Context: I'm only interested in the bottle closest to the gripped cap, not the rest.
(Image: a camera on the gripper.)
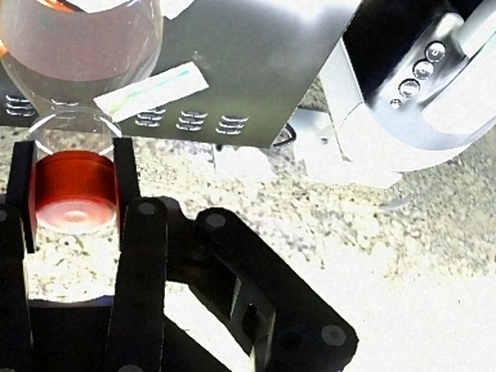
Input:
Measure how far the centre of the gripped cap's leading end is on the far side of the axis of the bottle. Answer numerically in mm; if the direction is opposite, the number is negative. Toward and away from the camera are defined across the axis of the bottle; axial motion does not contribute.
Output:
3.0

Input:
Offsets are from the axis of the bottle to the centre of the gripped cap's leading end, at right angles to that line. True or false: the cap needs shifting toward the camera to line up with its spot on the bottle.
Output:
True

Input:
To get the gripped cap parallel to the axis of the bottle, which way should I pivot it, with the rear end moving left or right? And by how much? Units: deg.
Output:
1° left

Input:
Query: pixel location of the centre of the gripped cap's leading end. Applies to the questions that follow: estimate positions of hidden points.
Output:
(75, 173)

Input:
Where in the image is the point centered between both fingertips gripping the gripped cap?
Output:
(74, 159)

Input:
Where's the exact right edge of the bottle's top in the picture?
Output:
(121, 140)

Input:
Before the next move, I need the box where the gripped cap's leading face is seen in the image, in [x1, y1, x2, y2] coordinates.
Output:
[33, 149, 117, 194]

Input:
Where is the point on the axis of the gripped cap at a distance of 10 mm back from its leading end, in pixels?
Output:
(75, 198)

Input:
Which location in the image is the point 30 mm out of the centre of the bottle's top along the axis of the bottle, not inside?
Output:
(73, 213)

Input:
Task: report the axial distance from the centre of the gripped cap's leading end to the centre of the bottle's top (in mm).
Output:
12.7

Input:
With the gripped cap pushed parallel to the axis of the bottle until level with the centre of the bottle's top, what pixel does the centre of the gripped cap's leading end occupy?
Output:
(76, 143)

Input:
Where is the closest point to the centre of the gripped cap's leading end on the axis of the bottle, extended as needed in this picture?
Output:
(74, 168)

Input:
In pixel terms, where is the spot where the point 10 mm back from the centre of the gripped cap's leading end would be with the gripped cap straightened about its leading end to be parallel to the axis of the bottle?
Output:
(74, 198)

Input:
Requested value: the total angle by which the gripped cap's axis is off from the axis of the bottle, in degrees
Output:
1
